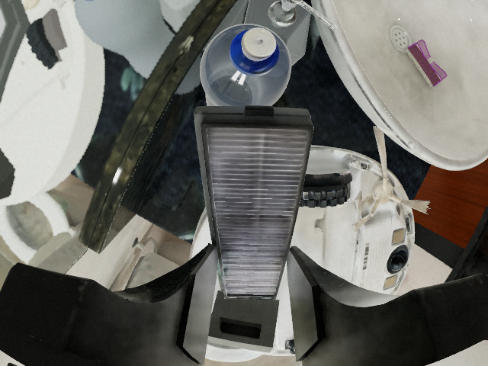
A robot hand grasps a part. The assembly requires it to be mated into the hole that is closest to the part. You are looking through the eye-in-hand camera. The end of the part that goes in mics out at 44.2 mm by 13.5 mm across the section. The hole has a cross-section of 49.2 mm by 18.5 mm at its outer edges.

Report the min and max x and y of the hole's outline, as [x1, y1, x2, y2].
[218, 317, 261, 338]
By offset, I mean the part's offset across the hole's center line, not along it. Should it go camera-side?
Yes.
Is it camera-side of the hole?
No.
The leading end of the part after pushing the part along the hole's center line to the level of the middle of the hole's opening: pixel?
(247, 325)
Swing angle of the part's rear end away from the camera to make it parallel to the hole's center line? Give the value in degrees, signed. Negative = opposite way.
-1.4
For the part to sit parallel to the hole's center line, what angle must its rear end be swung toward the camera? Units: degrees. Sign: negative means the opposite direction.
1.4
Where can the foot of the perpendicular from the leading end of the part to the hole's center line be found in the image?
(235, 296)
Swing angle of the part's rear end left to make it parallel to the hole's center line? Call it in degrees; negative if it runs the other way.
0.7
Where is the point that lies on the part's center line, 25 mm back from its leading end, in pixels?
(248, 279)
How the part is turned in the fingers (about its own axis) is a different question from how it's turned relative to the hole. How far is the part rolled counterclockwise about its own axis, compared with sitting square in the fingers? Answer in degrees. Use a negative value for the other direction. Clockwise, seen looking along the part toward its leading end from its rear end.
-0.4
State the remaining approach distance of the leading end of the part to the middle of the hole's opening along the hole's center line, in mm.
Can't tell exactly at this size: probably 78 to 109 mm. A closer look would help.
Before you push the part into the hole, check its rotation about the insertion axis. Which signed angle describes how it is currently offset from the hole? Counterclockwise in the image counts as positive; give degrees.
+8.6°
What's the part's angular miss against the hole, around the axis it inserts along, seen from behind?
8.6 degrees counterclockwise
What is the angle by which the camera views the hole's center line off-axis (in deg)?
15.1 degrees
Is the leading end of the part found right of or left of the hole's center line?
right
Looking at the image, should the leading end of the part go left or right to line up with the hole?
left
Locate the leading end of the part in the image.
(247, 293)
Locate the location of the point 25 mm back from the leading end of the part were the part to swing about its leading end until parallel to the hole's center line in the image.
(248, 279)
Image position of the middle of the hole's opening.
(239, 328)
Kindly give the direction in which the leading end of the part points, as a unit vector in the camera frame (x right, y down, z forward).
[0.00, 0.76, 0.65]
